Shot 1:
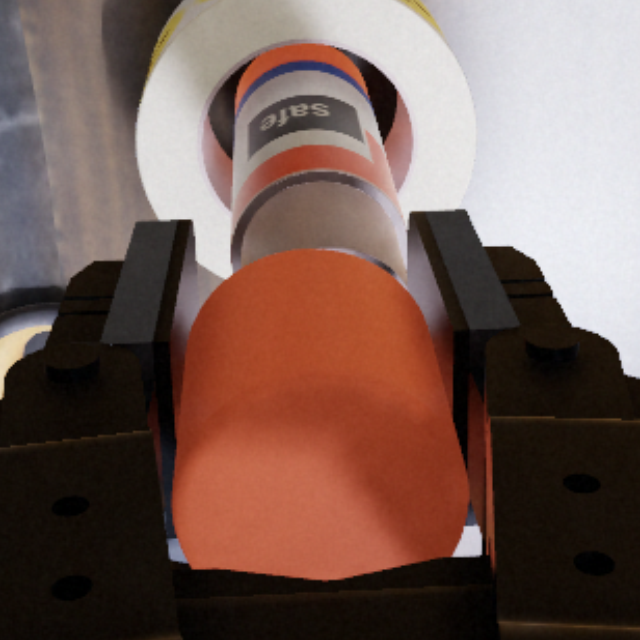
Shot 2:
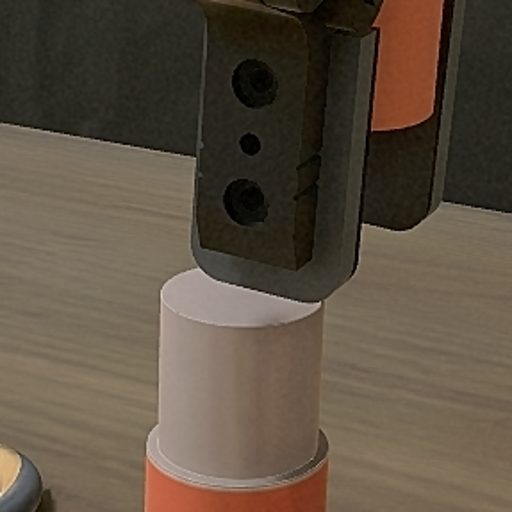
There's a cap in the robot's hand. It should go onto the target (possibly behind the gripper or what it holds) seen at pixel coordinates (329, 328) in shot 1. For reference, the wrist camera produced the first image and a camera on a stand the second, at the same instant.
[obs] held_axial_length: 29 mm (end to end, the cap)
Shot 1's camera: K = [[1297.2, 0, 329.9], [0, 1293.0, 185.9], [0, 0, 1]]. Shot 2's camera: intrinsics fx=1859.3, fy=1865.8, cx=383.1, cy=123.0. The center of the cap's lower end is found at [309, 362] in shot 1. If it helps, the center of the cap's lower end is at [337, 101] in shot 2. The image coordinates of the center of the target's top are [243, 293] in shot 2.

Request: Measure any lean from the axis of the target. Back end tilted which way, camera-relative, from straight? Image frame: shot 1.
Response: Toward the camera.

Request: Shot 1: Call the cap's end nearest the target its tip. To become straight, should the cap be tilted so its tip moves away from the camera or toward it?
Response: It should be tilted so its tip moves toward the camera.

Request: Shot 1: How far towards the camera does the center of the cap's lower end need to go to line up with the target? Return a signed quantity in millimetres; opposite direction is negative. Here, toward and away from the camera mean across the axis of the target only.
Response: -12

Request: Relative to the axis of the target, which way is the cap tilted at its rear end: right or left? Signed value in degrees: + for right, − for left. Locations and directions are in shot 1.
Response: 0

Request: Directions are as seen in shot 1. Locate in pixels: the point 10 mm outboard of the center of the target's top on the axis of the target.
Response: [333, 364]

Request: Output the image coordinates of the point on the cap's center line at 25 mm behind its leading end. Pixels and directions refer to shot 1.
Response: [319, 488]

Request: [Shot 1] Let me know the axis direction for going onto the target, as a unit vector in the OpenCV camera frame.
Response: [-0.06, -0.37, 0.93]

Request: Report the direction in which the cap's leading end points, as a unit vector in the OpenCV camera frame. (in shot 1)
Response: [-0.05, -0.34, 0.94]

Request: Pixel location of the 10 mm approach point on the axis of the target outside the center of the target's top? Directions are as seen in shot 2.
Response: [245, 228]

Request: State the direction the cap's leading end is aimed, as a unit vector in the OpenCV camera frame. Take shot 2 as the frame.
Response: [-0.09, 0.95, 0.30]

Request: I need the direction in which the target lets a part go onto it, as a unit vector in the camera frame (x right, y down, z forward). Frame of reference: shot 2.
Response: [-0.05, 0.96, 0.29]

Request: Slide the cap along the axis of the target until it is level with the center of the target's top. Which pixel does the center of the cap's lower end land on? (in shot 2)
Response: [327, 300]

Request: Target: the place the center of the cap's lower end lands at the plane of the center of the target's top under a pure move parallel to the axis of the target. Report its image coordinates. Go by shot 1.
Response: [299, 248]

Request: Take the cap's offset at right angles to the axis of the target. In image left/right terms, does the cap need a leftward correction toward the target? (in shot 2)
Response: Yes

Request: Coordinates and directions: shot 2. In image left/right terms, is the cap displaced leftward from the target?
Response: No
